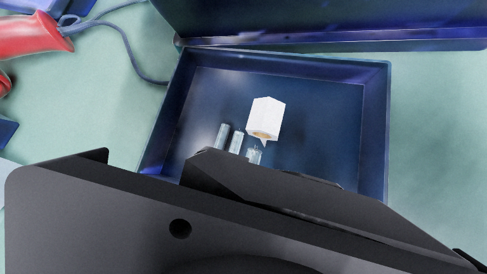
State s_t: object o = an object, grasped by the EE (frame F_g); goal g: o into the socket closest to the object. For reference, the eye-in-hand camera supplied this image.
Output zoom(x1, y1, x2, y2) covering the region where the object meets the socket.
zoom(210, 90, 310, 190)
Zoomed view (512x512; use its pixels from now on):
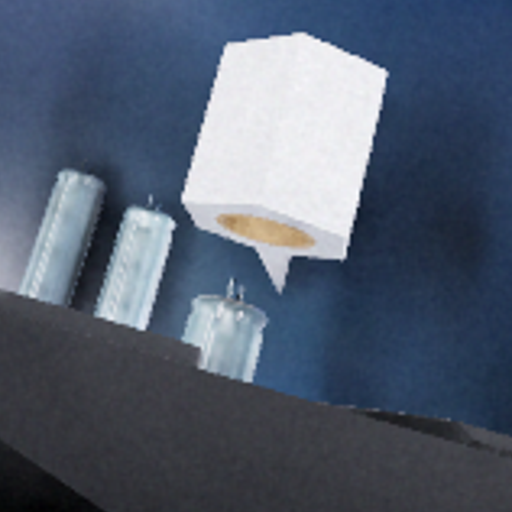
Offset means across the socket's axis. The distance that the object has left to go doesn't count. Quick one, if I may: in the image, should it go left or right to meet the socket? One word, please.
right
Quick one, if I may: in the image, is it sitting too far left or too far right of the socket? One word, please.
left
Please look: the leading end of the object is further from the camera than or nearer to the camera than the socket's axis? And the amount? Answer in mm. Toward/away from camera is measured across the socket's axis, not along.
Can't tell exactly from this view: probably between 1.0 mm nearer and 10.0 mm further. A closer look or another angle would help.
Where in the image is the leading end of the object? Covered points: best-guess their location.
(237, 281)
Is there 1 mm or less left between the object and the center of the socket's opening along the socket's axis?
no
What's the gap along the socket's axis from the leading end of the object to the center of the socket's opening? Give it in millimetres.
9.4 mm
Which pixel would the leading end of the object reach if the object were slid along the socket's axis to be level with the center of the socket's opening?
(250, 232)
